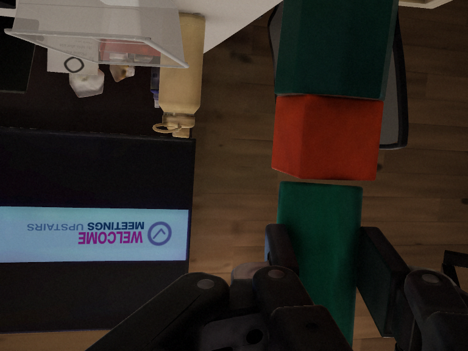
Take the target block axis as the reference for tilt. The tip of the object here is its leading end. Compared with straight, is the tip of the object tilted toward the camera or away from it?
The tip is tilted 7° away from the camera.
